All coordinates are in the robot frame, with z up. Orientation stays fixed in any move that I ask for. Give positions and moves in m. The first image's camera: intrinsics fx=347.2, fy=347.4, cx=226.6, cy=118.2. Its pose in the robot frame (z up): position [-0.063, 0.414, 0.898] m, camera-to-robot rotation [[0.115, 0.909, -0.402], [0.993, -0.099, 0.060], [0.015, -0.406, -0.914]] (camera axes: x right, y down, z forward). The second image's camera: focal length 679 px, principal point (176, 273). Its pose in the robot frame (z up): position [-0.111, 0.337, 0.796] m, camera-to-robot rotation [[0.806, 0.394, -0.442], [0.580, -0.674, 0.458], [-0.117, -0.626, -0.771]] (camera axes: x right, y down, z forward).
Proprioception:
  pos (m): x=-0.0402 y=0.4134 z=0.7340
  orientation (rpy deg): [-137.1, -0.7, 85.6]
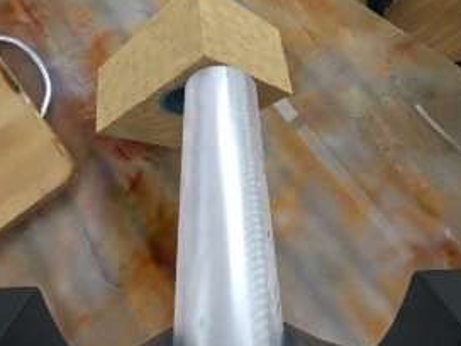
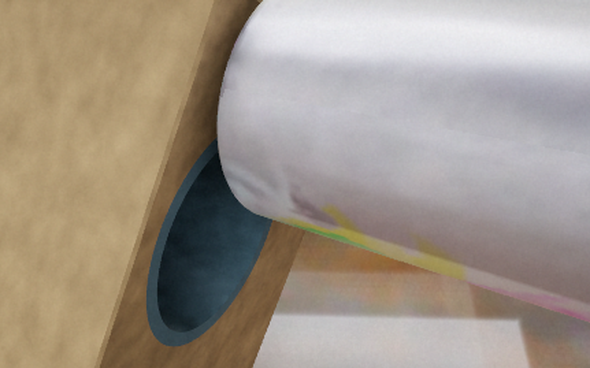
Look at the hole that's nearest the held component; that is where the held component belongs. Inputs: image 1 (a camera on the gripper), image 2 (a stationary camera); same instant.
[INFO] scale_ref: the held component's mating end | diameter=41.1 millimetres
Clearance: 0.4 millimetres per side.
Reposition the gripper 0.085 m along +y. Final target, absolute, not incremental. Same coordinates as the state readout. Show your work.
Now at x=-0.0402 y=0.4134 z=0.7340
Move by x=0.0000 y=0.0850 z=0.0000
x: -0.0402 + 0.0000 = -0.0402
y: 0.4134 + 0.0850 = 0.4984
z: 0.7340 + 0.0000 = 0.7340
Final answer: x=-0.0402 y=0.4984 z=0.7340
